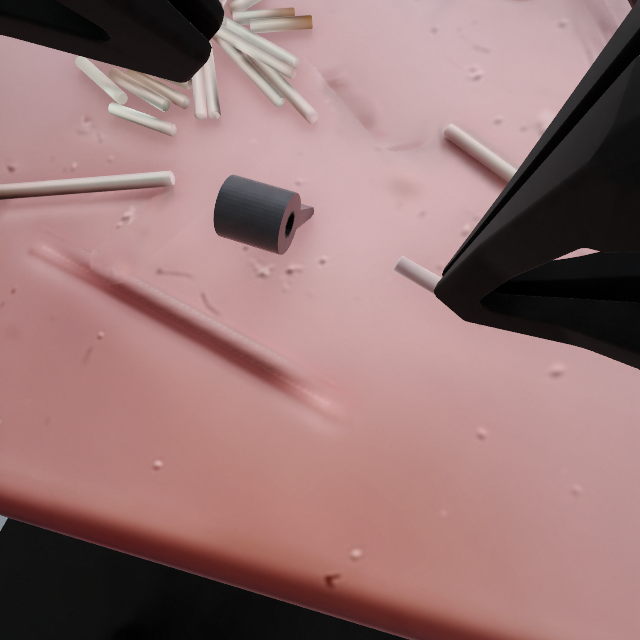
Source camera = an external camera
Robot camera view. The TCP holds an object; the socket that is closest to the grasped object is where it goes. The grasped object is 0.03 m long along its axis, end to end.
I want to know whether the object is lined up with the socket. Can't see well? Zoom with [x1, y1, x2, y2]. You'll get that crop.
[220, 80, 470, 330]
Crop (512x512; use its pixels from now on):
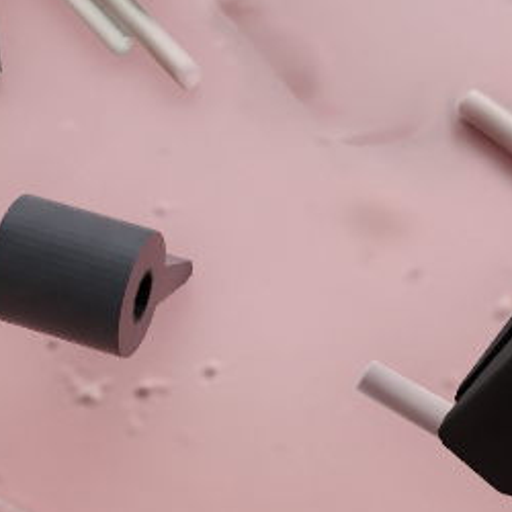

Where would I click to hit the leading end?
(362, 374)

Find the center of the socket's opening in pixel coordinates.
(142, 296)

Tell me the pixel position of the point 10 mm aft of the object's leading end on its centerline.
(423, 409)

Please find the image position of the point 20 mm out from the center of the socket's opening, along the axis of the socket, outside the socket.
(265, 332)

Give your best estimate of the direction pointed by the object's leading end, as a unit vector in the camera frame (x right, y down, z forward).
[-0.87, -0.49, 0.00]

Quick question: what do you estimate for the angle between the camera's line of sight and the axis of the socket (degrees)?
75

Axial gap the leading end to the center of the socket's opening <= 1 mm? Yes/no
No

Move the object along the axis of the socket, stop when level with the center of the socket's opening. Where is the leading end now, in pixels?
(126, 303)

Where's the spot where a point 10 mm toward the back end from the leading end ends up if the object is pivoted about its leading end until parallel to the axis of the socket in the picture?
(431, 395)

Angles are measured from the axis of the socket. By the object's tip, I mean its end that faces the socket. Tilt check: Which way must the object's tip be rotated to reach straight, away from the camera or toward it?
The tip must be rotated 6° away from the camera.

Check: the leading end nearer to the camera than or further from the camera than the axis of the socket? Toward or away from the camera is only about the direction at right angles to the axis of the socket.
Nearer

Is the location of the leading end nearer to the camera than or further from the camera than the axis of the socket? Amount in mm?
7.5 mm nearer

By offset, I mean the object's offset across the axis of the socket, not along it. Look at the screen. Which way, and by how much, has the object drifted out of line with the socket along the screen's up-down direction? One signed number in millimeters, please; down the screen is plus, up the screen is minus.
+1.8 mm

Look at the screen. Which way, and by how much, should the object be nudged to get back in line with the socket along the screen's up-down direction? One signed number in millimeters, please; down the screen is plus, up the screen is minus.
-1.8 mm
